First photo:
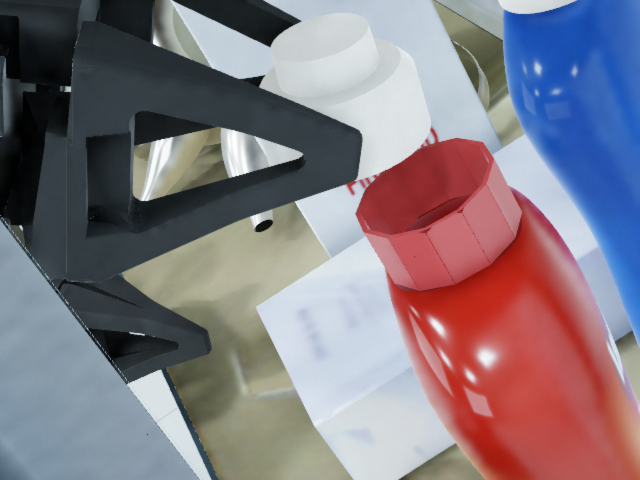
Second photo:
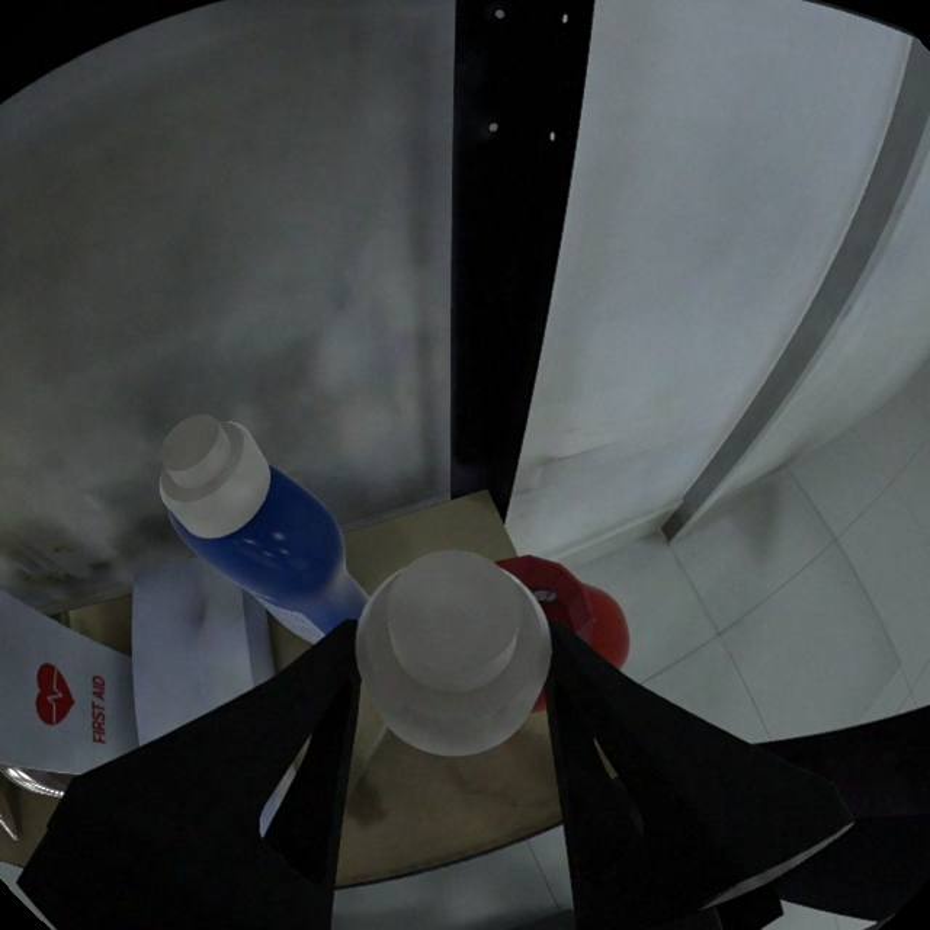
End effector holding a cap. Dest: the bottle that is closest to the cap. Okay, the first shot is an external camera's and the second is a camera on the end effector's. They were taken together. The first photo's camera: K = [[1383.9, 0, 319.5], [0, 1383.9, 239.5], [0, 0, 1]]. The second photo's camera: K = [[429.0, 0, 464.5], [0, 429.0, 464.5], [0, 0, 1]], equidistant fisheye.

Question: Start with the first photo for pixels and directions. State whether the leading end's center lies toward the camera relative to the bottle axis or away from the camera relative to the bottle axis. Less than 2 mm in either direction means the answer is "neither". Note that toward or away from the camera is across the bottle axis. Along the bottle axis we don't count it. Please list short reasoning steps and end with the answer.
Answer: The first photo: leading end at (349, 140), bottle at (423, 186)
The second photo: leading end at (453, 667), bottle at (529, 617)
Let g be the gap along the axis, d the offset away from the first photo's camera, and s the offset to the right in the first photo
s ≈ -11.4 mm
In the first photo it looks 21.6 mm out along the axis: 0.86 g + 0.51 d + 0.01 s = 21.6
In the second photo it looks -21.6 mm out along the axis: 0.31 g - 0.68 d + 0.66 s = -21.6
Solving: g = 10.2 mm, d = 25.4 mm
Answer: away
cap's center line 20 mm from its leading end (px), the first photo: (331, 79)
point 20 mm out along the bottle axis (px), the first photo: (391, 129)
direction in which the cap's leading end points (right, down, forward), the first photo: [0.25, 0.80, 0.55]
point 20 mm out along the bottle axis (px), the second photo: (542, 596)
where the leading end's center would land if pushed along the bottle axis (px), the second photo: (453, 673)
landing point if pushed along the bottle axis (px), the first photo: (365, 167)
